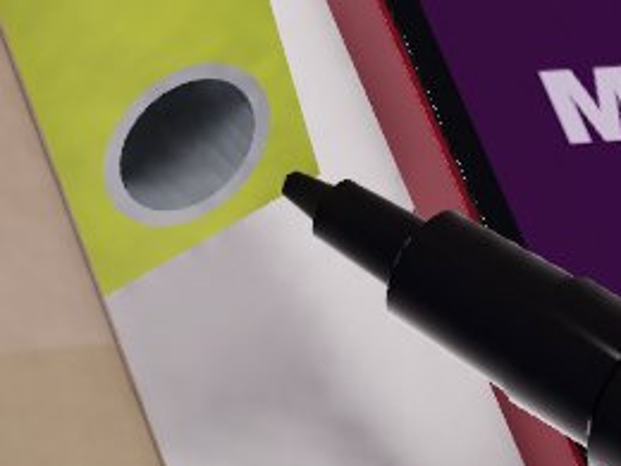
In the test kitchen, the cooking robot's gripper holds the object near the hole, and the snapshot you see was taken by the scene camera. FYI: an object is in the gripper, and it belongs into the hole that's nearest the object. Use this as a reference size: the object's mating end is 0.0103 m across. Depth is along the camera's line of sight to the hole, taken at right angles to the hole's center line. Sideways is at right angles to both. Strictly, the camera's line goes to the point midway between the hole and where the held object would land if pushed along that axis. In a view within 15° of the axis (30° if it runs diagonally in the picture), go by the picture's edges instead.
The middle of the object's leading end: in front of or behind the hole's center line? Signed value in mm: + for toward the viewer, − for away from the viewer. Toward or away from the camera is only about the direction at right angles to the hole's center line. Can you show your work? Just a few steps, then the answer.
Leading end at (281, 177), hole at (187, 145)
Gap along the axis ≈ 2.0 mm
Pushed straight in, it lands at (269, 165)
Its miss has a component of 71.1 px away from the viewer
Scale that way ≈ 8.73 px/mm
Offset = 71.1 / 8.73 = 8.1 mm
Final answer: -8.1
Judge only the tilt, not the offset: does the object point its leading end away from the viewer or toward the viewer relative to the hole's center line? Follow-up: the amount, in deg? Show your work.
If it were straight, the object would be seen about 45° from end-on
It's seen about 64° from end-on
Its rear end leans 64 - 45 = 19° away from the viewer, so its leading end points toward the viewer
Final answer: Toward, 19°
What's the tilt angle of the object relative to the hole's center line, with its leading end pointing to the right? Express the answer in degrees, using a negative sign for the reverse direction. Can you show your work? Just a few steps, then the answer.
Leading end at (281, 177)
30 mm back along its center line: (571, 353)
If it were straight, that would be at (470, 374)
The difference has a component of 89.9 px to the right
At about 12.67 px/mm, that's 89.9 / 12.67 = 7.1 mm
Its rear end leans asin(7.1 / 30) = 14° that way, so its leading end points to the left
Final answer: -14
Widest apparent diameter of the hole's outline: 154 px
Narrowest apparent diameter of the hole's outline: 110 px
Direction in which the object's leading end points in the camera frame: [-0.79, -0.47, 0.40]
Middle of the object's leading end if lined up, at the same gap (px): (199, 157)
